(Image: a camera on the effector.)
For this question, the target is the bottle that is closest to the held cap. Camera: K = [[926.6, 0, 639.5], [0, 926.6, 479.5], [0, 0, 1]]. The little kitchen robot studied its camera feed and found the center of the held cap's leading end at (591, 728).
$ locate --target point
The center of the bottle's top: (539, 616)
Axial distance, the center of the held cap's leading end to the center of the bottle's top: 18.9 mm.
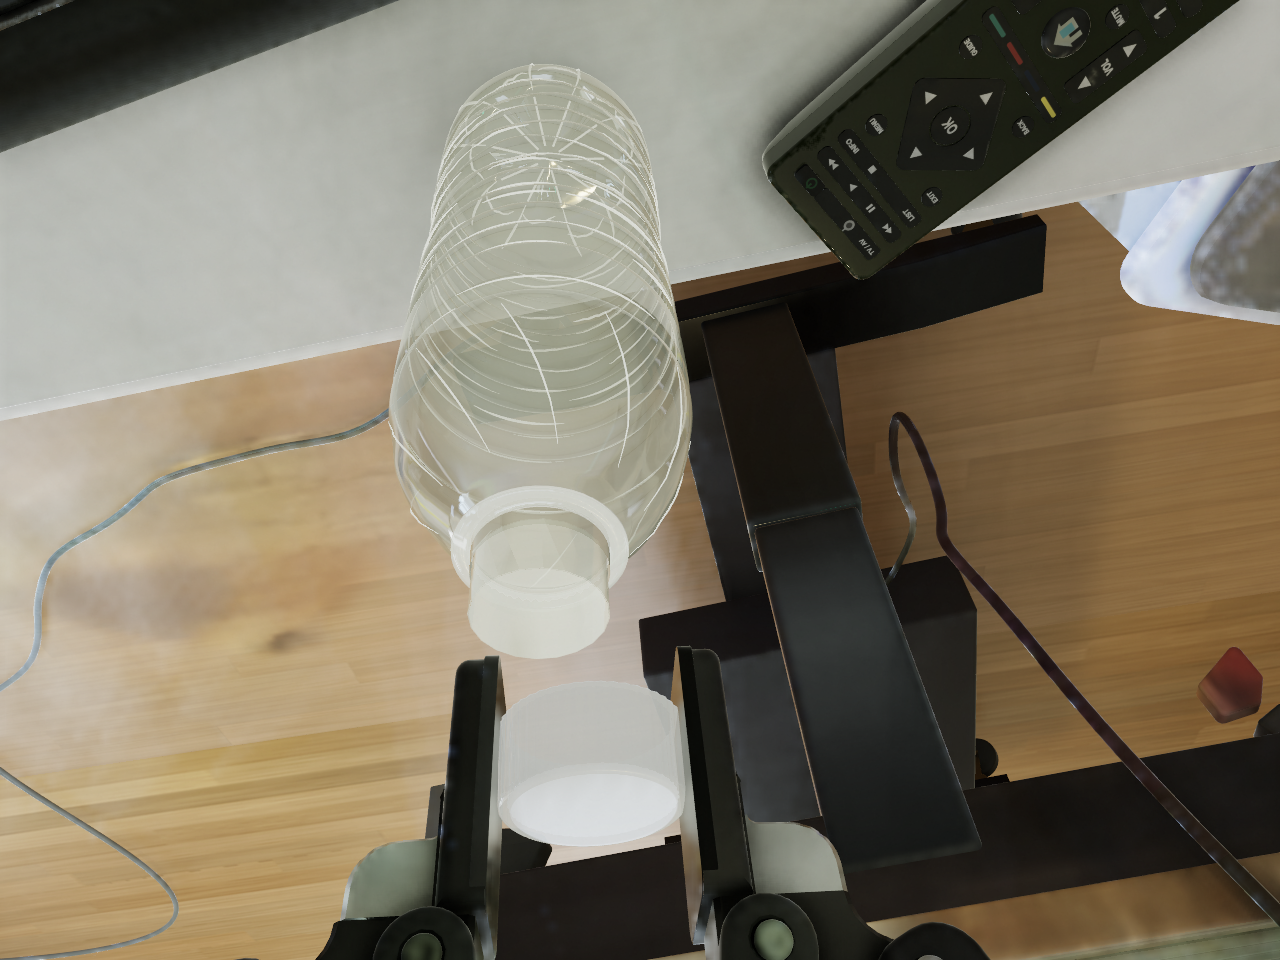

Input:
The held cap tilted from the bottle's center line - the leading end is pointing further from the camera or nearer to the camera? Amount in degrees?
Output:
5 deg nearer
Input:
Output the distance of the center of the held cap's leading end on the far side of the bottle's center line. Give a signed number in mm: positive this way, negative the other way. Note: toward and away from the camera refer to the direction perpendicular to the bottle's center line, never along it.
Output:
+5
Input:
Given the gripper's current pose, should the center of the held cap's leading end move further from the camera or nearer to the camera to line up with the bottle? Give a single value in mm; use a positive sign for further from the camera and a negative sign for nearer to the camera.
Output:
-5
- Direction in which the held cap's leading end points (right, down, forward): [-0.07, -0.73, 0.68]
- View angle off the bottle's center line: 50 deg
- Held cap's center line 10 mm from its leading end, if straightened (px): (592, 786)
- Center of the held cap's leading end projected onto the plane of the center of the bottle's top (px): (588, 633)
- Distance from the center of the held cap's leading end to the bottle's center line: 10 mm
